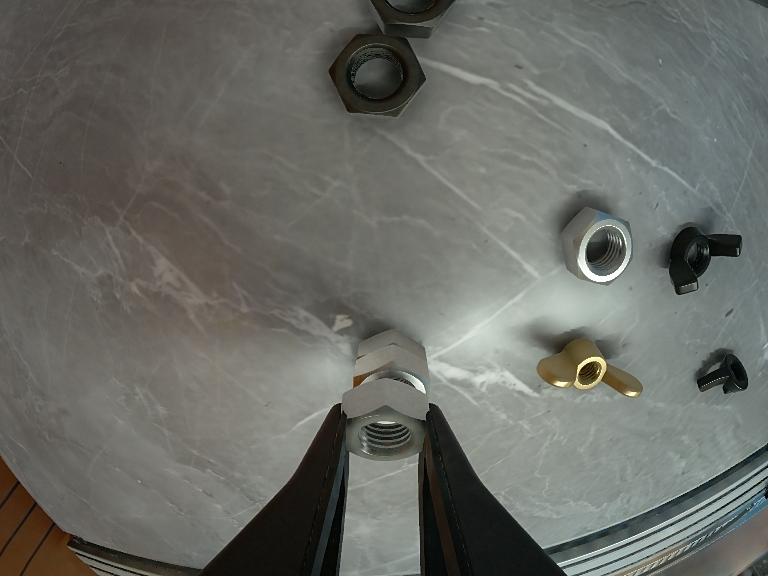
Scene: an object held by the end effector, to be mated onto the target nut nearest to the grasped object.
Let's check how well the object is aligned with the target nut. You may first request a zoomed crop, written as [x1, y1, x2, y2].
[300, 310, 480, 490]
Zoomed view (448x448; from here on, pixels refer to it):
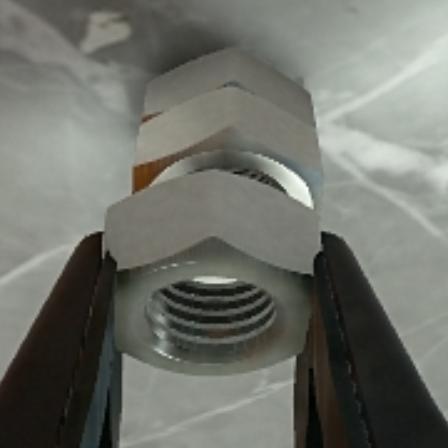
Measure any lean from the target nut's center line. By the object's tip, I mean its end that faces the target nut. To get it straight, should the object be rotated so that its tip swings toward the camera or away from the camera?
Away from the camera
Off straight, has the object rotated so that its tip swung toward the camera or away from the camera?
Toward the camera
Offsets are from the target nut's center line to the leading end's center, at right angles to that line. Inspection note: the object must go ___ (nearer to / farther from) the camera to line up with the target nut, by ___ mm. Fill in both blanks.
Farther from, 2 mm
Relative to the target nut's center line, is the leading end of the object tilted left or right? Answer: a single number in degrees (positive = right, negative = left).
-0.3
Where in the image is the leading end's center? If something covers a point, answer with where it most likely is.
(211, 240)
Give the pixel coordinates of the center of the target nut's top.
(226, 222)
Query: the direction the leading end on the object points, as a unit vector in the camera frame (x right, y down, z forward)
[0.01, -0.53, 0.85]
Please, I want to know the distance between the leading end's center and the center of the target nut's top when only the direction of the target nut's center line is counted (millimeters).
7
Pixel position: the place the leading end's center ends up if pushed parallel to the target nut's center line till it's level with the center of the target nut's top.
(212, 206)
